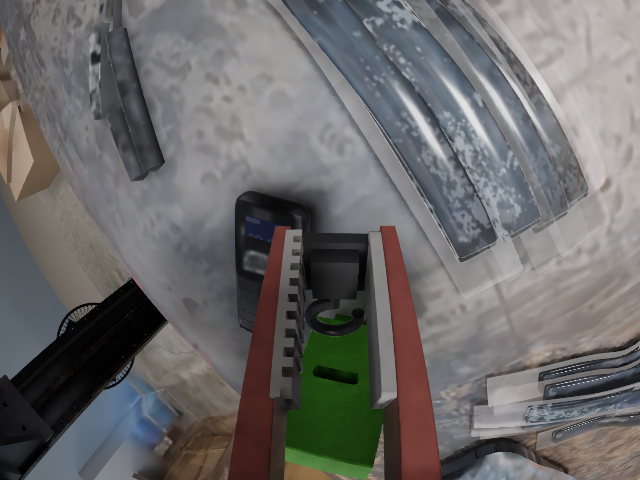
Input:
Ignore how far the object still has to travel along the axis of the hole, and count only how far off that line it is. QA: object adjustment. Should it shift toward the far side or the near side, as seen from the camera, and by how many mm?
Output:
Far side, 1 mm
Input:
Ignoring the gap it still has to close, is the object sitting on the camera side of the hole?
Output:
Yes
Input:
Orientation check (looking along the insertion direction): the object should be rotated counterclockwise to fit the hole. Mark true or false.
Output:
False
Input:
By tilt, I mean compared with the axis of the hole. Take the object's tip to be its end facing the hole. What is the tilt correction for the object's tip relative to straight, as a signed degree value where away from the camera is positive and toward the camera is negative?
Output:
-2°
